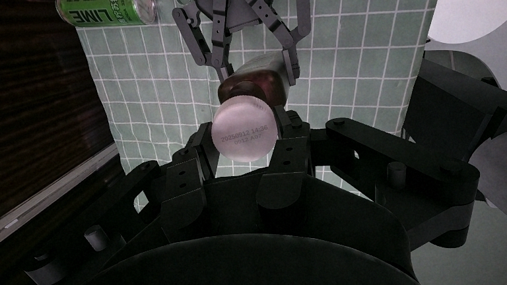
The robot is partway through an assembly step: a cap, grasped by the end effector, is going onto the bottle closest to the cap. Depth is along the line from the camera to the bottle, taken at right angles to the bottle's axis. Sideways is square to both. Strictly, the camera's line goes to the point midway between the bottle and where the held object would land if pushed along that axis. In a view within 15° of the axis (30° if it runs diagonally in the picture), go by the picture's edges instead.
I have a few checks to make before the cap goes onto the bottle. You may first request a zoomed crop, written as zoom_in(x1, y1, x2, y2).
zoom_in(190, 50, 320, 180)
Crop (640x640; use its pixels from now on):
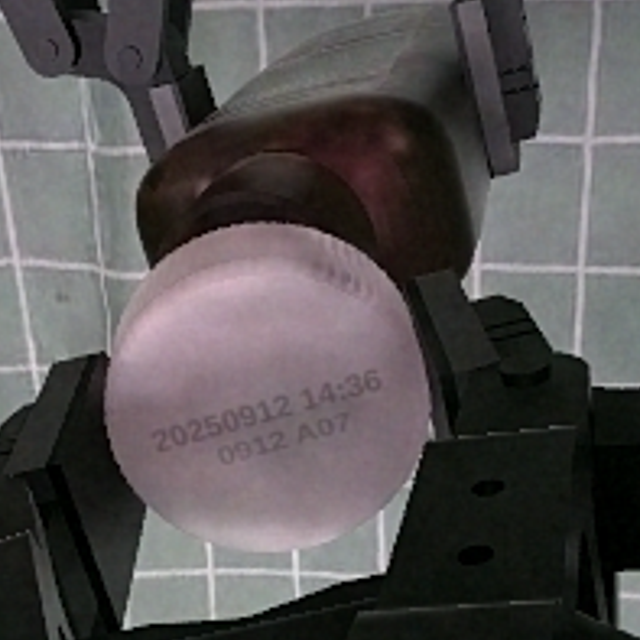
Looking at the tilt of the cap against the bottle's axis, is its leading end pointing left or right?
Left
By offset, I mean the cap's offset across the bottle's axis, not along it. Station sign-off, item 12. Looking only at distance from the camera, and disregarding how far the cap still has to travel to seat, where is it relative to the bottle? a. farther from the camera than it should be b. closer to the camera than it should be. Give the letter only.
b
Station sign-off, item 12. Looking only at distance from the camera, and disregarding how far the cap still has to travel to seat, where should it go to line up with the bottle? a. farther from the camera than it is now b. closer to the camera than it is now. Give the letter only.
a
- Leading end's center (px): (267, 369)
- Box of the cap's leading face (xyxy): [112, 220, 418, 500]
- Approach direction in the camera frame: [0.19, -0.47, 0.86]
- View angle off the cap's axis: 25°
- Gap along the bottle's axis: 31.7 mm
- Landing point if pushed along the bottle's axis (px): (311, 288)
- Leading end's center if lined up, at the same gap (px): (201, 377)
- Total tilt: 14°
